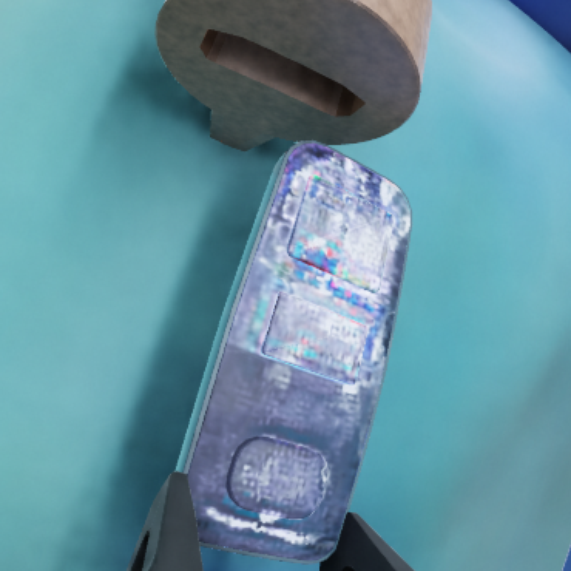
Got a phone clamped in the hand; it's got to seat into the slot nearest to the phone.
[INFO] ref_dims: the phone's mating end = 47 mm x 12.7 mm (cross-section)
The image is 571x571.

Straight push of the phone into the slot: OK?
Not yet. Swing the phone's tail end 7° away from the camera, pivoting on its leading end. Move the phone 28.4 mm left and 16.4 mm toward the camera. Then push it straight in.

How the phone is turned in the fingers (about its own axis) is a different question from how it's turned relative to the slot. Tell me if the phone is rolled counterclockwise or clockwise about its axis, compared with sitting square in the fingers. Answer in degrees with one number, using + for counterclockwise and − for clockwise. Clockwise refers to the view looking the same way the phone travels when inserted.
0
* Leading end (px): (352, 167)
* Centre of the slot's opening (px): (282, 75)
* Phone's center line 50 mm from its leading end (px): (315, 316)
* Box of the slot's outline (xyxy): [199, 29, 363, 116]
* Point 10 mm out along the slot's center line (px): (273, 101)
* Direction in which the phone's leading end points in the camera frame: [0.27, -0.89, 0.38]
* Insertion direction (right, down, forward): [0.27, -0.93, 0.25]
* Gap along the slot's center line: 15.3 mm
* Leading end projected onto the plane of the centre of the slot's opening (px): (362, 127)
